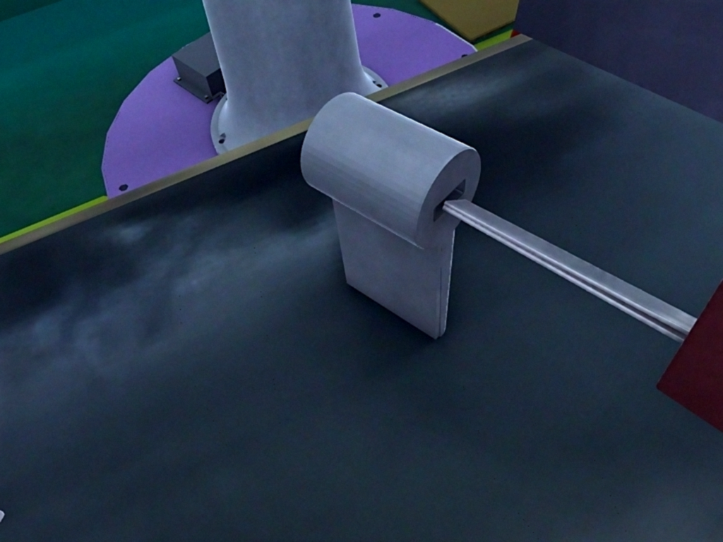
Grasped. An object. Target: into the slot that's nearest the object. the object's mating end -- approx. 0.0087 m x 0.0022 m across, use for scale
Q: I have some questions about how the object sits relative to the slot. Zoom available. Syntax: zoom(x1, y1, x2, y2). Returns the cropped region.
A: zoom(390, 120, 600, 330)
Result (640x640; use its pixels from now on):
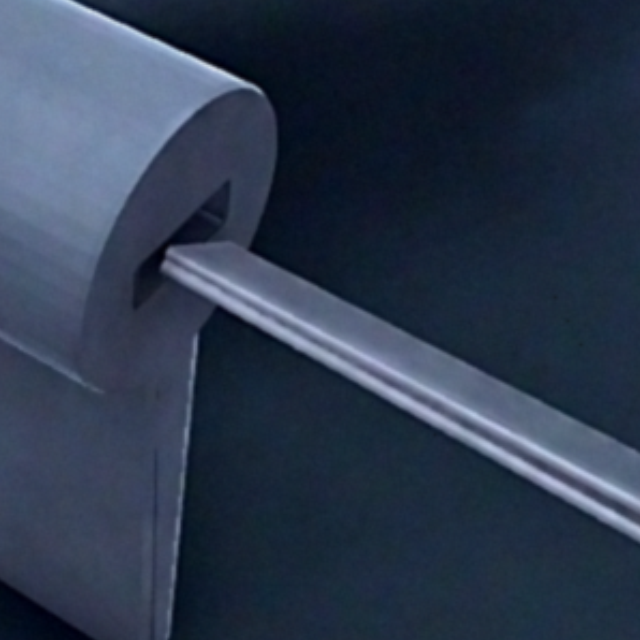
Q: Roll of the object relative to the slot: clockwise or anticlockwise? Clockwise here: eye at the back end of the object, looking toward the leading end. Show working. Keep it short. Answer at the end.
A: Across its leading end, its midline runs from (190, 269) to (200, 243)
Matched to the slot, that would run from (195, 266) to (195, 245)
So it's rolled about 34° clockwise
Final answer: clockwise
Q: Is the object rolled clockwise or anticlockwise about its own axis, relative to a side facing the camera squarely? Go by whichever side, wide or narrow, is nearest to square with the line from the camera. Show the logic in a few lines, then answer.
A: Across its leading end, its midline runs from (190, 269) to (200, 243)
Square to the camera, that would run from (188, 269) to (202, 243)
So it's rolled about 17° anticlockwise
Final answer: anticlockwise
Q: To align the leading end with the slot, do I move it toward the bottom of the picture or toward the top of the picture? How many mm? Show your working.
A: Leading end at (195, 256), slot at (182, 244)
Gap along the axis ≈ 1.5 mm
Pushed straight in, it lands at (177, 247)
Its miss has a component of 4.4 px toward the bottom of the picture
Scale that way ≈ 14.37 px/mm
Offset = 4.4 / 14.37 = 0.3 mm
Final answer: 0.3 mm up
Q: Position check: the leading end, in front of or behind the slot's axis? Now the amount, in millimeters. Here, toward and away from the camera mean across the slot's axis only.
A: 0.5 mm in front
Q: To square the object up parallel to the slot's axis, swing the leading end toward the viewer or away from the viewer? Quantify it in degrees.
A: 5 degrees toward
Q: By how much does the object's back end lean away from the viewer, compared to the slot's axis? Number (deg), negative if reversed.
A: -5
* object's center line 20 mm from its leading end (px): (436, 387)
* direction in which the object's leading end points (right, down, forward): [-0.71, -0.48, 0.52]
